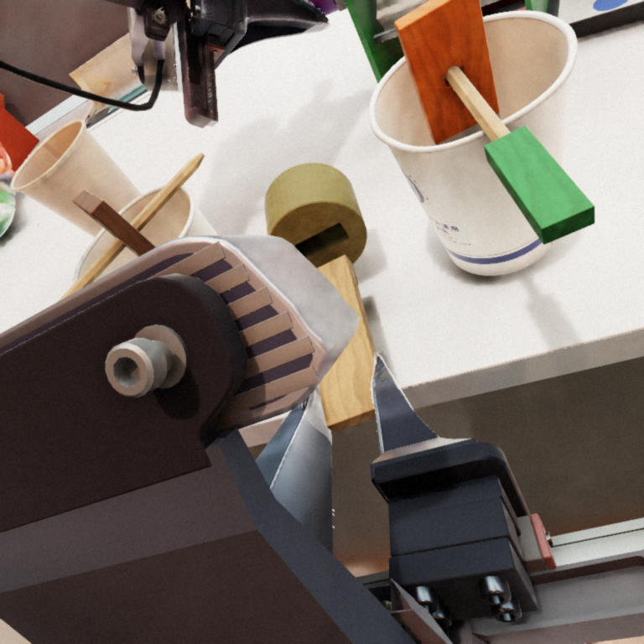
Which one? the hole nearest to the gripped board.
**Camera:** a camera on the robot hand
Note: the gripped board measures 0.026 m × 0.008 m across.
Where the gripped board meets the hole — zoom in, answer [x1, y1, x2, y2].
[190, 210, 460, 480]
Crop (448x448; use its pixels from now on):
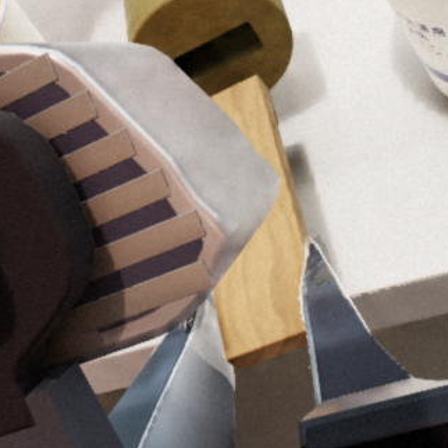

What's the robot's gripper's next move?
Swing the gripped board's back end 4° towards the camera, pivoting on its leading end. Move the gripped board 6.3 mm towards the camera. Then guide it straight in.
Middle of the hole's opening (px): [212, 56]
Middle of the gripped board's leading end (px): [223, 99]
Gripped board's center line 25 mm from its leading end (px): [238, 165]
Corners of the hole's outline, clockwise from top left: [160, 66], [248, 20], [265, 47], [179, 90]
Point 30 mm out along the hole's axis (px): [227, 127]
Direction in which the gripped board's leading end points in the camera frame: [-0.16, -0.79, 0.59]
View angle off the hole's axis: 41°
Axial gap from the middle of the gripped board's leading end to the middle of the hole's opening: 12.5 mm
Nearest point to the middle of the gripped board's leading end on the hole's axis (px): [218, 84]
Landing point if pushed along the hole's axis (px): [217, 71]
